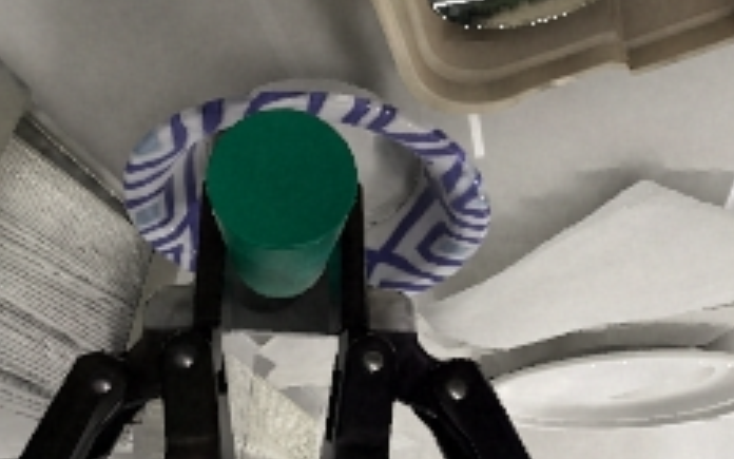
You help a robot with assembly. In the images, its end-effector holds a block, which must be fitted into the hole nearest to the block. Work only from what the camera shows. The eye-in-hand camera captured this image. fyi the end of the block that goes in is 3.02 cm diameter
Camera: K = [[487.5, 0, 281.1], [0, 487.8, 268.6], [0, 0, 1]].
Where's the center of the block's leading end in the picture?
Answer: [279, 251]

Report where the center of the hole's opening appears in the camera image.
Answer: [266, 272]

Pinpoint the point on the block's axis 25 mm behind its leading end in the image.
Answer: [281, 227]

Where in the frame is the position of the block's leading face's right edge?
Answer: [327, 251]

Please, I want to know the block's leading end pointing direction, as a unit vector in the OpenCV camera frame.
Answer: [-0.02, 0.21, 0.98]

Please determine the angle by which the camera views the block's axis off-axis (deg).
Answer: 15

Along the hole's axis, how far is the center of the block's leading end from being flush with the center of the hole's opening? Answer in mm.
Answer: Hard to tell when looking along the axis: about 29 to 49 mm. A look from the side would settle it.

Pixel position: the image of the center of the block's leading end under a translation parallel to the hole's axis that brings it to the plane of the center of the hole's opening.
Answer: [275, 278]

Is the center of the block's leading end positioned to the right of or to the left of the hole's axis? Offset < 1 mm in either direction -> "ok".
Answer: Right

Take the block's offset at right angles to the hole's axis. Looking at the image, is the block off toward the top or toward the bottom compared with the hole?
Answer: It's off toward the bottom of the image.

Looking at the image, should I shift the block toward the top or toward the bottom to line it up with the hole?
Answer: Shift it toward the top of the image.
